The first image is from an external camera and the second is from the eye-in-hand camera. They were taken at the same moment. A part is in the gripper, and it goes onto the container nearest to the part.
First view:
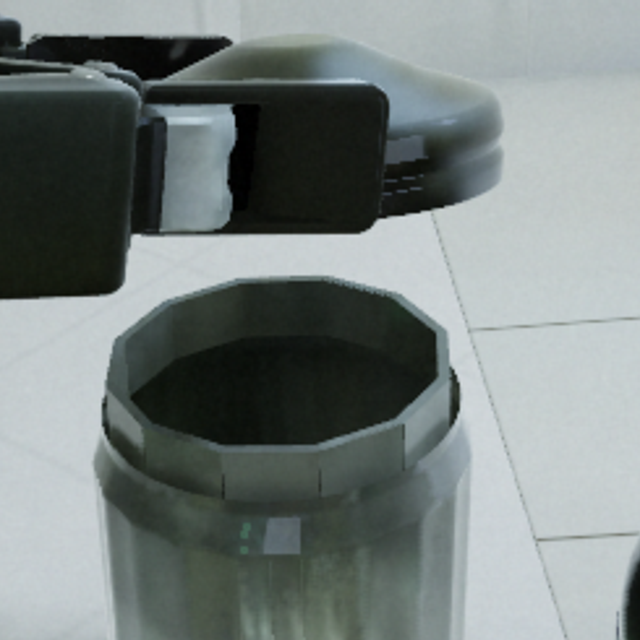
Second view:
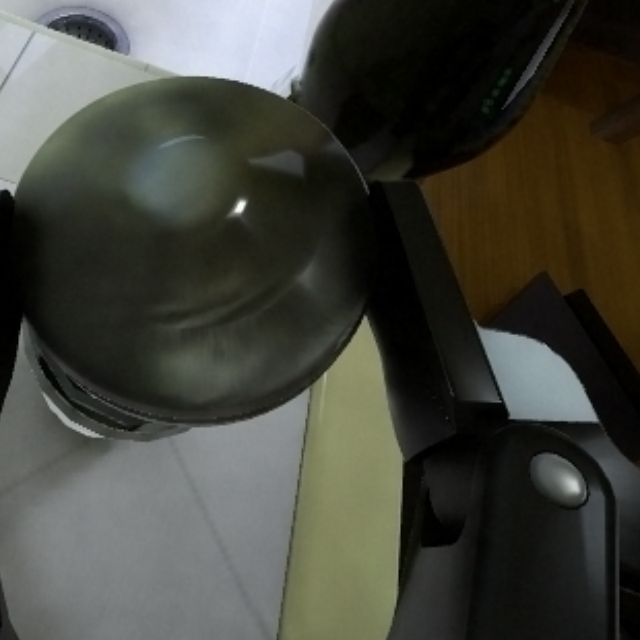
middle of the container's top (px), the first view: (276, 356)
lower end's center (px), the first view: (291, 180)
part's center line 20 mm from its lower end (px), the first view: (290, 58)
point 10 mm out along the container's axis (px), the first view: (274, 307)
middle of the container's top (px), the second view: (151, 295)
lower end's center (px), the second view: (190, 240)
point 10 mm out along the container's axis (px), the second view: (157, 285)
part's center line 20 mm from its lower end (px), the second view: (188, 187)
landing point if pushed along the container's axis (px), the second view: (160, 285)
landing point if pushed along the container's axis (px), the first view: (294, 359)
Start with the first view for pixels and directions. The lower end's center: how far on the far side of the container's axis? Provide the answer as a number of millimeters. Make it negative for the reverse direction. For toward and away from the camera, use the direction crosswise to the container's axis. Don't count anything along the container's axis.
-1.3
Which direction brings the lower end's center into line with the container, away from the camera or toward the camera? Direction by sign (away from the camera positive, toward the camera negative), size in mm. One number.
1.3
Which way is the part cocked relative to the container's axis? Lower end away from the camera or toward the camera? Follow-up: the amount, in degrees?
toward, 15°
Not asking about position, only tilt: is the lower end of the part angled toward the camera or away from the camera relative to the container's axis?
toward
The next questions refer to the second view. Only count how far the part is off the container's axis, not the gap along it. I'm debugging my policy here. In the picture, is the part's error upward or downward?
Upward
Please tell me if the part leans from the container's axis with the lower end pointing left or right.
right
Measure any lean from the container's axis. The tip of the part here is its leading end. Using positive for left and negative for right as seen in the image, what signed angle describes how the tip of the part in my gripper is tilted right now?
-14°
